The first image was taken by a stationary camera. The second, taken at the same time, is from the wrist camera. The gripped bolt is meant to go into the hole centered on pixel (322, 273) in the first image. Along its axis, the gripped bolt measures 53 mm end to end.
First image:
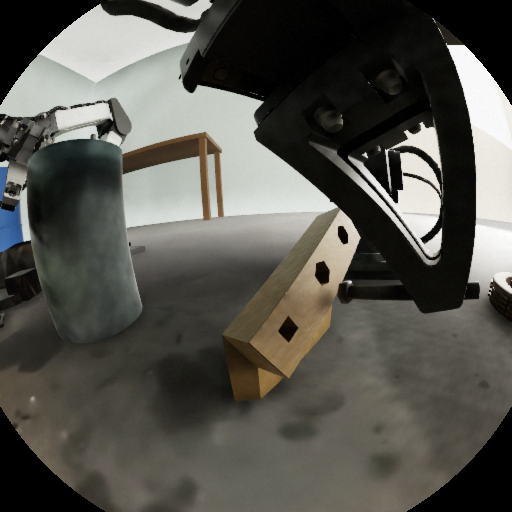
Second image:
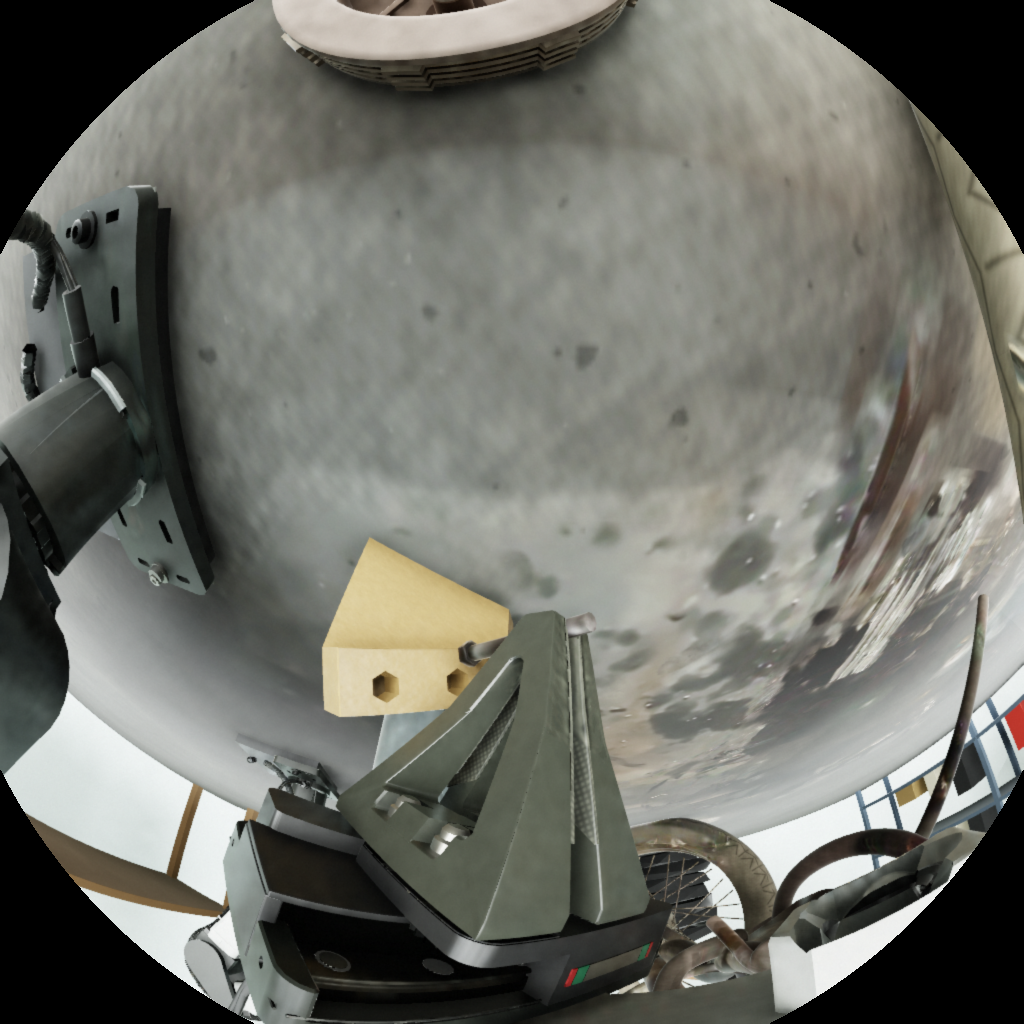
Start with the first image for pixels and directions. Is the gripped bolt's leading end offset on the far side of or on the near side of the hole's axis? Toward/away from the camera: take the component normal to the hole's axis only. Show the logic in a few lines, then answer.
The first image: leading end at [341, 292], hole at [322, 273]
The second image: leading end at [466, 654], hole at [458, 682]
Let g be the gap along the axis, d the offset away from the first image's camera, and s the offset downward in the first image
s ≈ 8.6 mm
In the first image it looks 6.5 mm out along the axis: 0.8 g + 0.6 d - 0.04 s = 6.5
In the second image it looks 2.6 mm out along the axis: 0.56 g - 0.7 d + 0.45 s = 2.6
Solving: g = 4.5 mm, d = 5.4 mm
Answer: far side

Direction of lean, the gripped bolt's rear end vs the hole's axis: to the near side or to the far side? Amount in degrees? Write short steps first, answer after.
If it were straight, the gripped bolt would be seen about 58° from end-on
It's seen about 60° from end-on
Its rear end leans 60 - 58 = 2° to the far side, so its leading end points to the near side
Answer: 2 deg to the far side

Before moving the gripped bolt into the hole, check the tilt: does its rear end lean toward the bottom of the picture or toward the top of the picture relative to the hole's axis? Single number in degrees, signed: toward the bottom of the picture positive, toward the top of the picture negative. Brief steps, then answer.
Leading end at [341, 292]
50 mm back along its center line: [470, 290]
If it were straight, that would be at [469, 271]
The difference has a component of 19.5 px toward the bottom of the picture
At about 3.35 px/mm, that's 19.5 / 3.35 = 5.8 mm
Its rear end leans asin(5.8 / 50) = 7° that way, so its leading end points toward the top of the picture
Answer: 7
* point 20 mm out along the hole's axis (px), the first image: [367, 264]
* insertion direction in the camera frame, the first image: [-0.55, 0.20, 0.81]
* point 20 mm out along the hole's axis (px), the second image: [493, 684]
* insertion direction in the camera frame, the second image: [-0.66, 0.30, 0.68]
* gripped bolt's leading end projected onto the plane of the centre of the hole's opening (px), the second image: [459, 654]
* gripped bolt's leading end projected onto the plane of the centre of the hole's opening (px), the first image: [332, 292]
